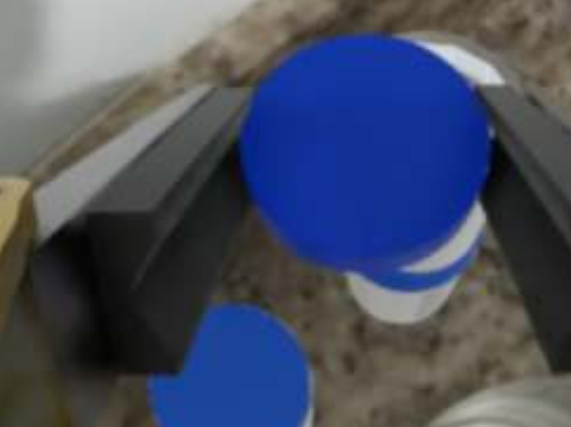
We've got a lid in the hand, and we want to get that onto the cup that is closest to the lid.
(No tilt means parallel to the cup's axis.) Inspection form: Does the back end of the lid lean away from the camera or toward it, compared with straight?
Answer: The back end leans 5° toward the camera.

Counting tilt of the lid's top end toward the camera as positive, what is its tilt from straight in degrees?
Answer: 5°

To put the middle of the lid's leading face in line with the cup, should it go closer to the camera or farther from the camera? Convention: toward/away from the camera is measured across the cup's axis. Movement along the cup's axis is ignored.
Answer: farther

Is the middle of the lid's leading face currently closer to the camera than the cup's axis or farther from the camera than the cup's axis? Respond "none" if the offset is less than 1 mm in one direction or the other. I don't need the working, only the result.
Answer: closer
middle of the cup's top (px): (432, 109)
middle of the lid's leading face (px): (365, 159)
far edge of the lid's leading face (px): (377, 61)
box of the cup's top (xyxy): [344, 43, 517, 185]
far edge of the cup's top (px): (436, 43)
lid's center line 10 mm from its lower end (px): (365, 135)
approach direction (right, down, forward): [-0.01, 0.37, 0.93]
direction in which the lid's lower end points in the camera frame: [-0.01, 0.29, 0.96]
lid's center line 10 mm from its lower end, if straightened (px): (365, 131)
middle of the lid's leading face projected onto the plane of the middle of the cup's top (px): (365, 189)
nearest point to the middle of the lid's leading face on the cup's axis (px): (437, 75)
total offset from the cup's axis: 25.5 mm
